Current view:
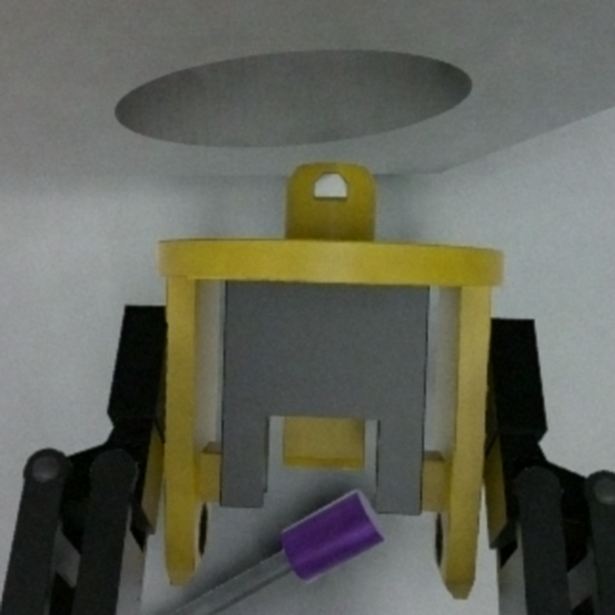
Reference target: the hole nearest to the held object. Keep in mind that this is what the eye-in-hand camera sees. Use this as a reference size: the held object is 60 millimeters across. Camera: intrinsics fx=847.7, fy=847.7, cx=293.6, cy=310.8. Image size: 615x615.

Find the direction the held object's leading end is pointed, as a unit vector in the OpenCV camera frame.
[0.03, -1.00, -0.04]
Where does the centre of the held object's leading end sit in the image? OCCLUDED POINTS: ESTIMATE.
(332, 167)
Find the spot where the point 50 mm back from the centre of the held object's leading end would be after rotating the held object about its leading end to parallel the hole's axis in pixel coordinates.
(354, 453)
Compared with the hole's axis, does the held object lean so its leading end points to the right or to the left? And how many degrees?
right, 6°
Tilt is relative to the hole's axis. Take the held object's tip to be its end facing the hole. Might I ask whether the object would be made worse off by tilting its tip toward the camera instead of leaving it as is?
Yes
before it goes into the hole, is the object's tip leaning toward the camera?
yes
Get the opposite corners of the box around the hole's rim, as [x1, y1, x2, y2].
[115, 49, 471, 147]
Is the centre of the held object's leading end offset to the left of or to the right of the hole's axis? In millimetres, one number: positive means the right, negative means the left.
5.9
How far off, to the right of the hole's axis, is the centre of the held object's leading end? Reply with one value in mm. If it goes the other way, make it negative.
5.9
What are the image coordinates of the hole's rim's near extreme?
(284, 52)
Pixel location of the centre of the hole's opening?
(293, 108)
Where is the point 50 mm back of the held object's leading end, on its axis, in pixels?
(323, 451)
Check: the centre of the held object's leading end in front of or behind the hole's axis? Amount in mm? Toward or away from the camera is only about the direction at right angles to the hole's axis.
in front, 0.1 mm
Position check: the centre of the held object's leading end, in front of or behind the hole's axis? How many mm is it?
in front, 0.1 mm
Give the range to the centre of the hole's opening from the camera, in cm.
15.3 cm
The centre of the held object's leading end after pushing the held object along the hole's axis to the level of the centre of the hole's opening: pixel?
(327, 105)
